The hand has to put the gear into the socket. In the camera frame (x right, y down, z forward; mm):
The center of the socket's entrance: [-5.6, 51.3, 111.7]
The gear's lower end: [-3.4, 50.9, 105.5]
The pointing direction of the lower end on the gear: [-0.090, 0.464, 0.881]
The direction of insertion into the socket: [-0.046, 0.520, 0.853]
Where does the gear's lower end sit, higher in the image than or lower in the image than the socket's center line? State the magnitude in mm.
2.9 mm lower
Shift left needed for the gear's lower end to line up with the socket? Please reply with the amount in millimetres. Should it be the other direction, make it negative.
2.0
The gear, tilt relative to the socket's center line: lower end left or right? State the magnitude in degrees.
3° left
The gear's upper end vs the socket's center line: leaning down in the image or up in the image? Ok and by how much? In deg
4° down
